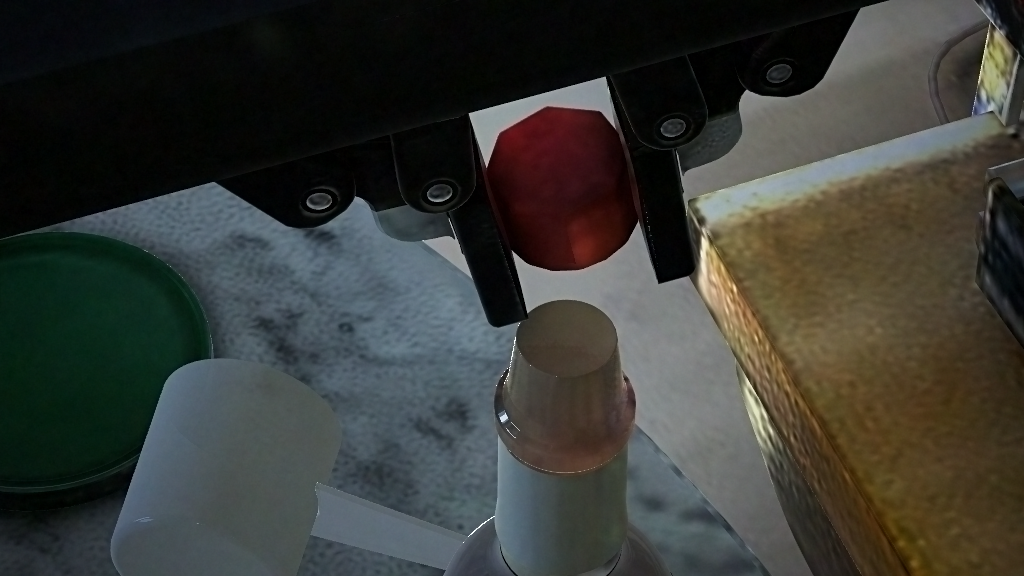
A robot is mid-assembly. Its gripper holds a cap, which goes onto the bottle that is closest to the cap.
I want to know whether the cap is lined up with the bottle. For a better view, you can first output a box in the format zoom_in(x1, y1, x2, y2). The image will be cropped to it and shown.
zoom_in(400, 130, 730, 460)
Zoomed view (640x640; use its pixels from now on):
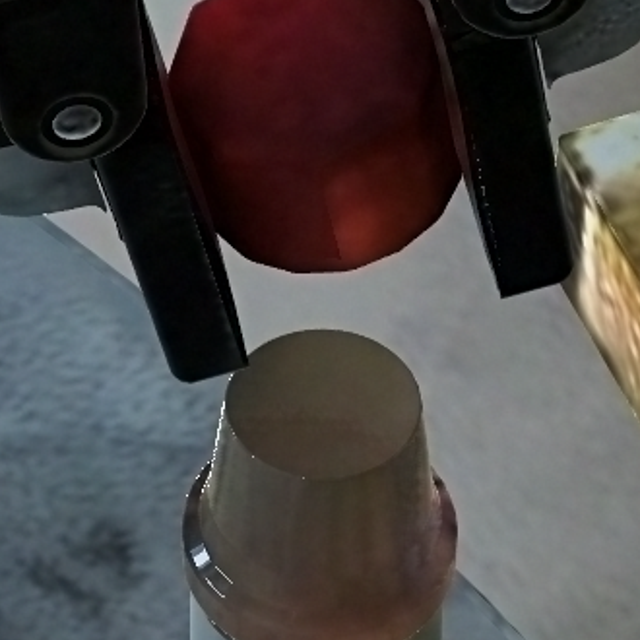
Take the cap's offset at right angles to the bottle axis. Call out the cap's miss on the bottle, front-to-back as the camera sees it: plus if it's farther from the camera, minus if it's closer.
+7 mm
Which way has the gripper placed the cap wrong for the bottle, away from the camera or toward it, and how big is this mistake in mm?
Away from the camera, 7 mm.
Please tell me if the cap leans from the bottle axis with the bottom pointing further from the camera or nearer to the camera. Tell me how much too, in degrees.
further, 4.2 degrees
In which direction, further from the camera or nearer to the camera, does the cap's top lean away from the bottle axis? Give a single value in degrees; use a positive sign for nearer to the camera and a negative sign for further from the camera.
4.2
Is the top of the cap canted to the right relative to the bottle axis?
no
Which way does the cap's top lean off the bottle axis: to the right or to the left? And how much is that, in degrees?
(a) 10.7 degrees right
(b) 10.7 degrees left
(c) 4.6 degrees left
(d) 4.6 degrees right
b
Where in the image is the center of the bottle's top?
(323, 402)
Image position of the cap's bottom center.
(330, 163)
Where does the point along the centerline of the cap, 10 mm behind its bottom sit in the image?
(311, 92)
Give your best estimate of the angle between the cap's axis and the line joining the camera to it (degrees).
39.4 degrees
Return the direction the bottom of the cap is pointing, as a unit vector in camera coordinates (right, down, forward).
[0.18, 0.59, 0.79]
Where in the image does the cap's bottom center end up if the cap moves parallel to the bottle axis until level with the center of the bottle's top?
(323, 343)
